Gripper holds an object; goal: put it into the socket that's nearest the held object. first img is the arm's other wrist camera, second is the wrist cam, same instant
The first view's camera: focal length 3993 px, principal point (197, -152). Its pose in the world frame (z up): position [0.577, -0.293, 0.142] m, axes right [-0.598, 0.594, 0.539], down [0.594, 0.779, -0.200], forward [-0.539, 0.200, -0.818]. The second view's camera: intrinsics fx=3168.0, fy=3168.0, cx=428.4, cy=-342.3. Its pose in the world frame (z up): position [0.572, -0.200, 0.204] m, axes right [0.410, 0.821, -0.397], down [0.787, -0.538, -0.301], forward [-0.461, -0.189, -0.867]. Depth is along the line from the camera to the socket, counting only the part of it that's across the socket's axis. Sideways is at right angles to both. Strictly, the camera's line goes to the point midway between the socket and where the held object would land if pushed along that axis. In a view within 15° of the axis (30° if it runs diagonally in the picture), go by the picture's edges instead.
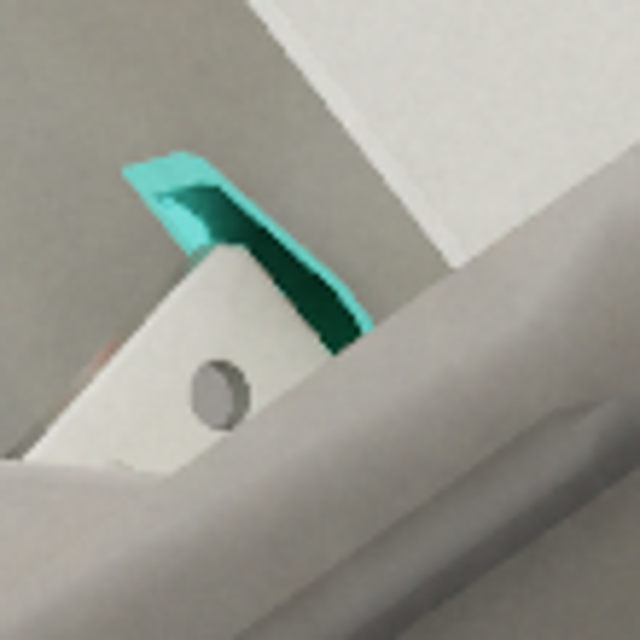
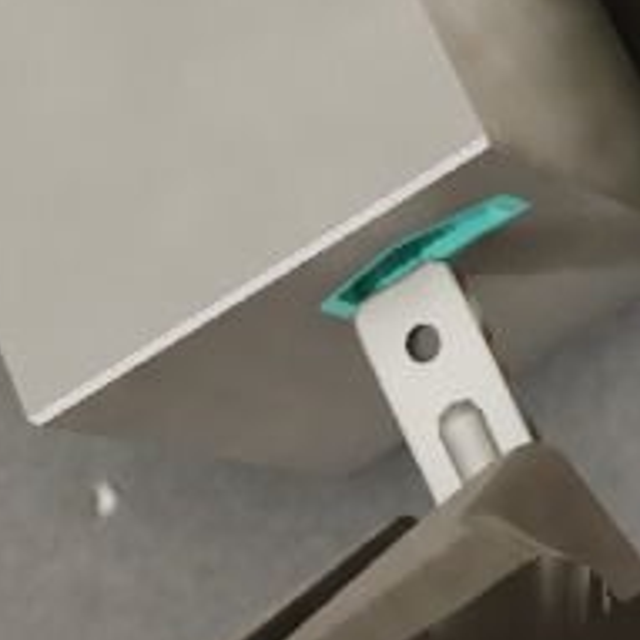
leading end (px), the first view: (288, 307)
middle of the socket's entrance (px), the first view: (296, 310)
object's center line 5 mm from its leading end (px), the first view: (194, 414)
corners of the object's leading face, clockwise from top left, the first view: (212, 228), (232, 223), (363, 386), (342, 390)
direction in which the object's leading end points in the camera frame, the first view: [0.59, -0.60, 0.54]
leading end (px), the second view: (397, 279)
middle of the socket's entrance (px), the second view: (416, 254)
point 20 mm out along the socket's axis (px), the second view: (564, 571)
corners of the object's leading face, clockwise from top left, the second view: (344, 309), (441, 247), (450, 250), (353, 311)
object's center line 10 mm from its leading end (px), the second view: (470, 436)
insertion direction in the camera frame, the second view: [-0.41, -0.79, 0.46]
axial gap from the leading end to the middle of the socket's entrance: 1.4 mm
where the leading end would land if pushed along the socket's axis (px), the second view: (387, 258)
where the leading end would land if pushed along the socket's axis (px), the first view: (313, 279)
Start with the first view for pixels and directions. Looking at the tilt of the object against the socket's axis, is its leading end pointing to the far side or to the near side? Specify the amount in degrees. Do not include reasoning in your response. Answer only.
0 degrees
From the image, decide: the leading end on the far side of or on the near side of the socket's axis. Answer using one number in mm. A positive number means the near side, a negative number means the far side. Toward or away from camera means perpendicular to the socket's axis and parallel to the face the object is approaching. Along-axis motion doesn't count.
2.3
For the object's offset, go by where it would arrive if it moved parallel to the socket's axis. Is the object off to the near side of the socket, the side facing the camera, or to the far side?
near
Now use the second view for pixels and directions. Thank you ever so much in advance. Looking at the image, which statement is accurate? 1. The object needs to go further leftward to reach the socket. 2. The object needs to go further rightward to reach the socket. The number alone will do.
2
